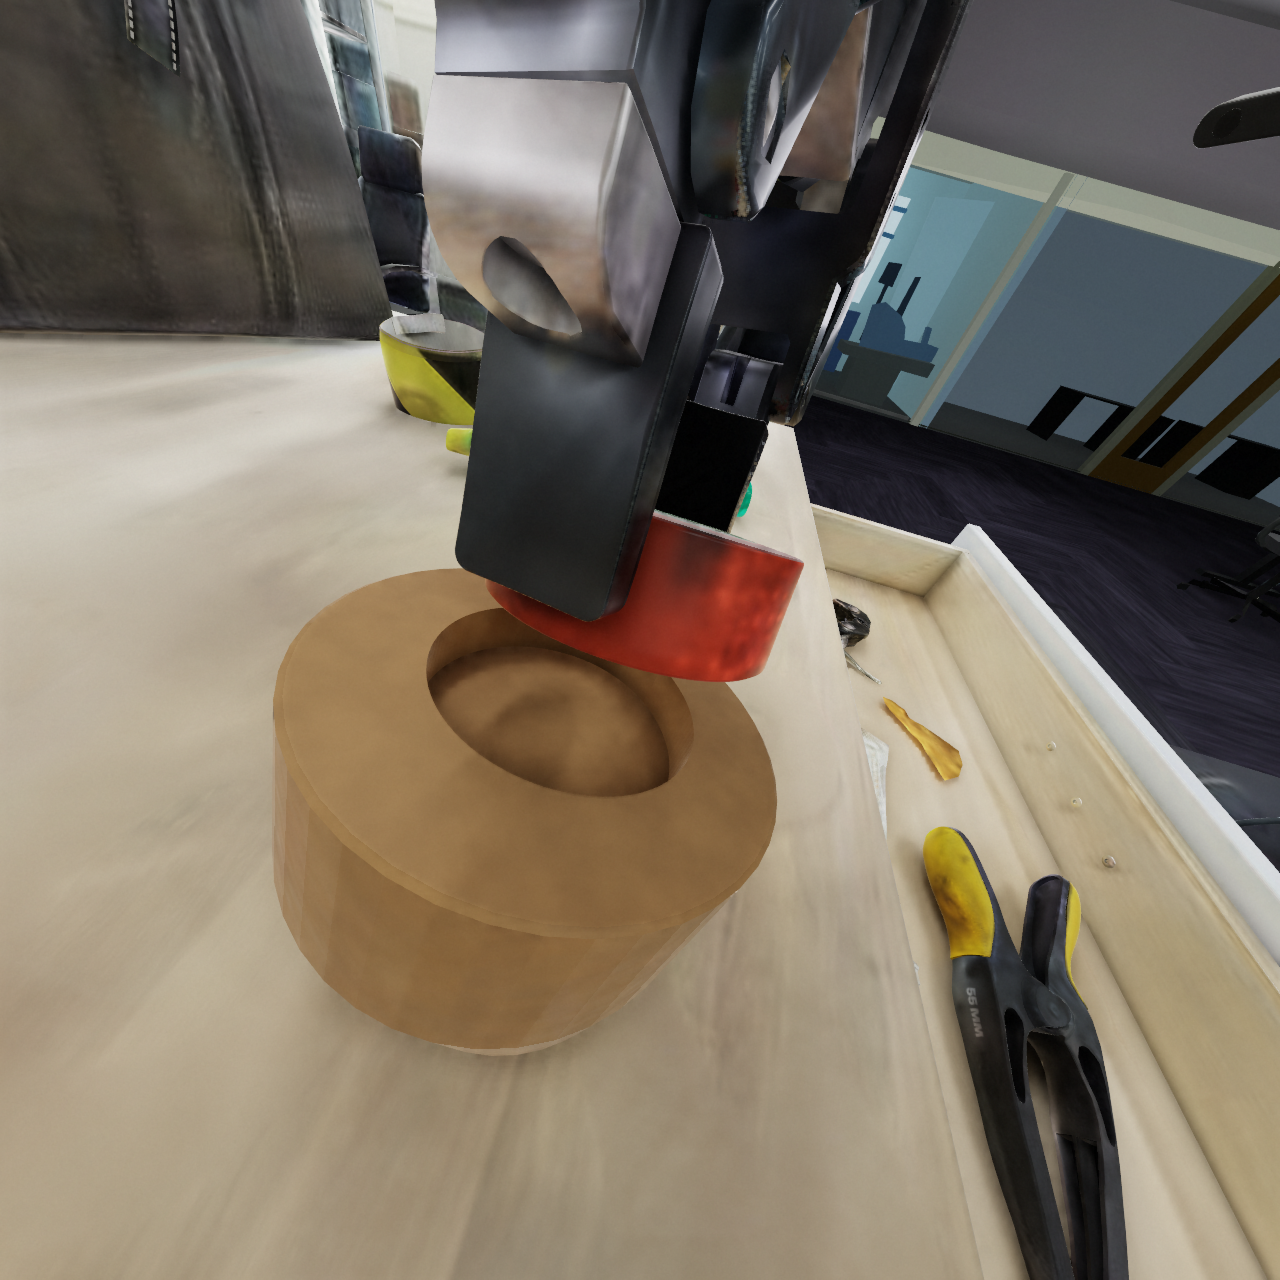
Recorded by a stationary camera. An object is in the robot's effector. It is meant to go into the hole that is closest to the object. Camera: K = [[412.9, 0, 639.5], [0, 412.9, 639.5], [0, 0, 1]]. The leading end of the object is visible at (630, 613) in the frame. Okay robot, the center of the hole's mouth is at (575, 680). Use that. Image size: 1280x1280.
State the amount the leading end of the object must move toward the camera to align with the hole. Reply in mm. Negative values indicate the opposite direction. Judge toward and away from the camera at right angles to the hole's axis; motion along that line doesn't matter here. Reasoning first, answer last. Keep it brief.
Leading end at (630, 613), hole at (575, 680)
Gap along the axis ≈ 16.7 mm
Pushed straight in, it lands at (598, 680)
Its miss has a component of 9.4 px away from the camera
Scale that way ≈ 2.81 px/mm
Offset = 9.4 / 2.81 = 3.3 mm
So: +3.3
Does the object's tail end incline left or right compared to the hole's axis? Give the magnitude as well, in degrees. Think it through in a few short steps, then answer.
Leading end at (630, 613)
10 mm back along its center line: (646, 563)
If it were straight, that would be at (652, 567)
The difference has a component of 6.8 px left
At about 5.55 px/mm, that's 6.8 / 5.55 = 1.2 mm
Its tail end leans asin(1.2 / 10) = 7° that way, so its leading end points right
So: left, 7°
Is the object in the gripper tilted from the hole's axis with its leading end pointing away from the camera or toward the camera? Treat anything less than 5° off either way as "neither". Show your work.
If it were straight, the object would be seen about 66° from end-on
It's seen about 75° from end-on
Its tail end leans 75 - 66 = 9° away from the camera, so its leading end points toward the camera
So: toward
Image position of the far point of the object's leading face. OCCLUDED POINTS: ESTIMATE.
(640, 588)
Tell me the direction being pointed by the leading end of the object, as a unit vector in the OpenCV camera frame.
[-0.30, 0.90, 0.31]
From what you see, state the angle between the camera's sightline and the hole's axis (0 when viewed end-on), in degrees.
55°
